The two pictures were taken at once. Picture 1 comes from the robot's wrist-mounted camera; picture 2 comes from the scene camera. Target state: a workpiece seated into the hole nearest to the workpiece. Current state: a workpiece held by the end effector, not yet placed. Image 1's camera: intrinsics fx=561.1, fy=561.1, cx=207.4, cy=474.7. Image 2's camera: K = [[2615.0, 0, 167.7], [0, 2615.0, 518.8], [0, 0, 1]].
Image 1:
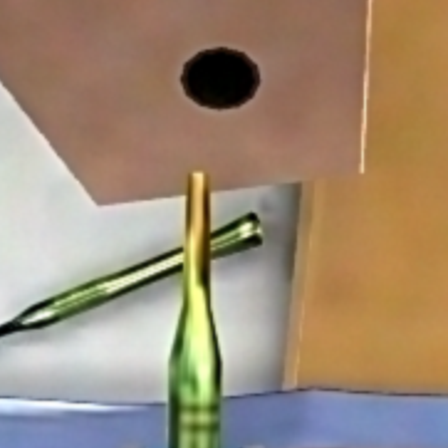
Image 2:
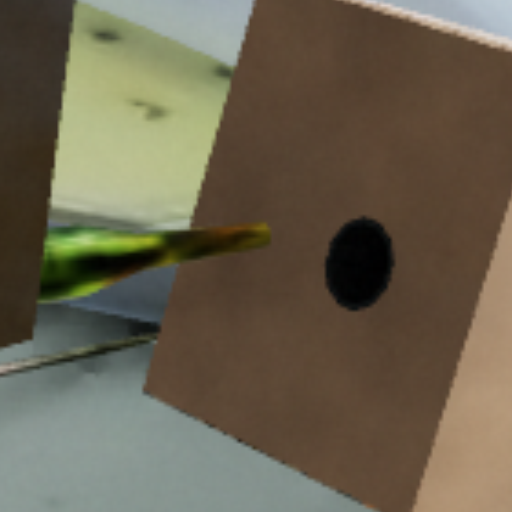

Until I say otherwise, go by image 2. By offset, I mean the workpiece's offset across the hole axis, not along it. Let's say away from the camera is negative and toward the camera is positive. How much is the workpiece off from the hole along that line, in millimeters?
-2 mm
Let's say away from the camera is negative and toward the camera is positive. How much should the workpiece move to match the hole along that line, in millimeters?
+2 mm
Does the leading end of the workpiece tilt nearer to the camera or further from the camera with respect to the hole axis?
nearer
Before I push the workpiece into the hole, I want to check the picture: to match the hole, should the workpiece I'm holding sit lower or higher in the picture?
lower
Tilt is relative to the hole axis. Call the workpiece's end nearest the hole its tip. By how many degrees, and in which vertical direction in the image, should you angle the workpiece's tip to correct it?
15° down
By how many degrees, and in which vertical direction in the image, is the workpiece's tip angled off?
15° up
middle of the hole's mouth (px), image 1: [220, 80]
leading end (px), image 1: [198, 176]
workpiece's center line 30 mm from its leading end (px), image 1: [194, 397]
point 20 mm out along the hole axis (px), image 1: [218, 218]
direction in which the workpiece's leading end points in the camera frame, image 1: [0.02, -0.98, -0.20]
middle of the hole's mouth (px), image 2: [359, 263]
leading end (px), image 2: [262, 234]
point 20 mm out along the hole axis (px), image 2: [238, 242]
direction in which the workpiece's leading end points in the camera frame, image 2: [0.82, -0.18, 0.54]
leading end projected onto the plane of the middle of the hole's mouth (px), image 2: [346, 249]
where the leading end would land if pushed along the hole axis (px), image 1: [200, 78]
